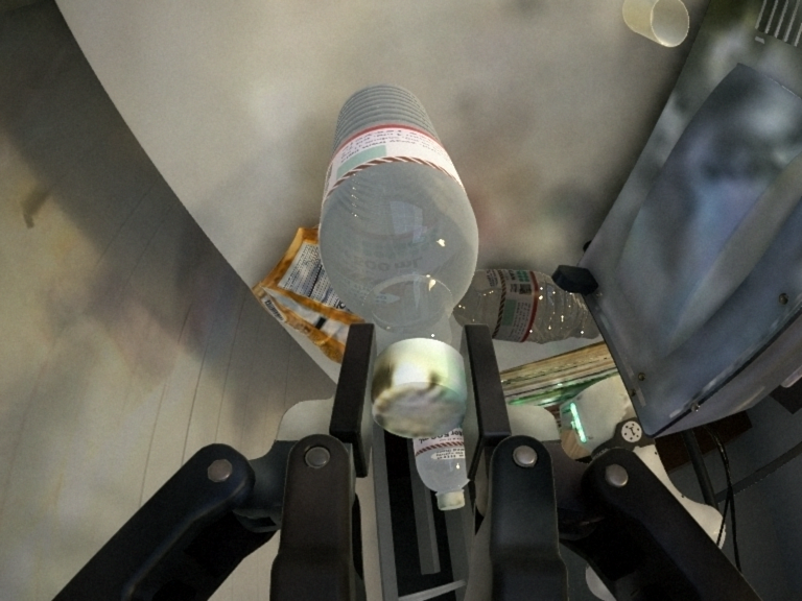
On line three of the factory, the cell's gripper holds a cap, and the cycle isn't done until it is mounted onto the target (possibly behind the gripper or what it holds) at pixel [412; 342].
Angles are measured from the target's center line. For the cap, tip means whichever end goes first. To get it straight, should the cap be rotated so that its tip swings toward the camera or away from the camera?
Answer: Toward the camera
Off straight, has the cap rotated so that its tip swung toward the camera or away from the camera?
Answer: Away from the camera
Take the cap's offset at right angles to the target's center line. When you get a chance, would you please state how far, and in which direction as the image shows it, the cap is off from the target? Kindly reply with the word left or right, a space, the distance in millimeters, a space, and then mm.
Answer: right 0.7 mm
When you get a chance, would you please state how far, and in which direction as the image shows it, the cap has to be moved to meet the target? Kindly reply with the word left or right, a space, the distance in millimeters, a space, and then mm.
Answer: left 0.7 mm
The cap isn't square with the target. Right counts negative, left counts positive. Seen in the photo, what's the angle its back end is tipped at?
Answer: 6.1°
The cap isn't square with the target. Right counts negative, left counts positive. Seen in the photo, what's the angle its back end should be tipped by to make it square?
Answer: -6.1°
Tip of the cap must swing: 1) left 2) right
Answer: 1
